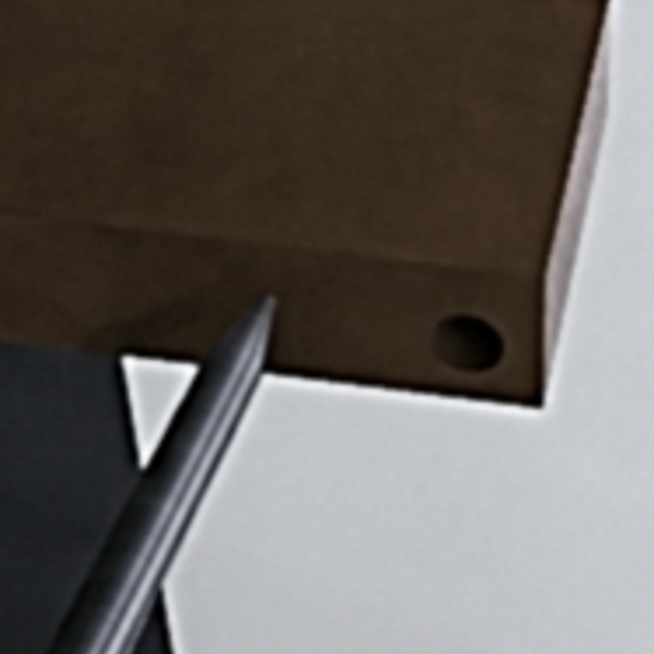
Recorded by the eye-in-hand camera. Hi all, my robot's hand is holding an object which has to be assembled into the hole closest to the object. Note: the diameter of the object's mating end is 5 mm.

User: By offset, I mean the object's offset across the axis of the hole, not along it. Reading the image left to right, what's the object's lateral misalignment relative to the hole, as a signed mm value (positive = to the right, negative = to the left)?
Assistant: -17.6 mm
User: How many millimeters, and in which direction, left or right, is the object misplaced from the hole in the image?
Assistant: 17.6 mm, left
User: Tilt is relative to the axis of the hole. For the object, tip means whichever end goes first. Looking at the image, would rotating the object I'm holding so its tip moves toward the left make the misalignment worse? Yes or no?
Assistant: No
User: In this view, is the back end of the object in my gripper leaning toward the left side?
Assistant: Yes
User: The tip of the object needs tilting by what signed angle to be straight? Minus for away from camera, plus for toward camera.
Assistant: +10°
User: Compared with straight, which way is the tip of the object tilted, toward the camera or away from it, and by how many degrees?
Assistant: Away from the camera, 10°
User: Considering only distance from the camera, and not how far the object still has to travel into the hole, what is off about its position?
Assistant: It is too close to the camera
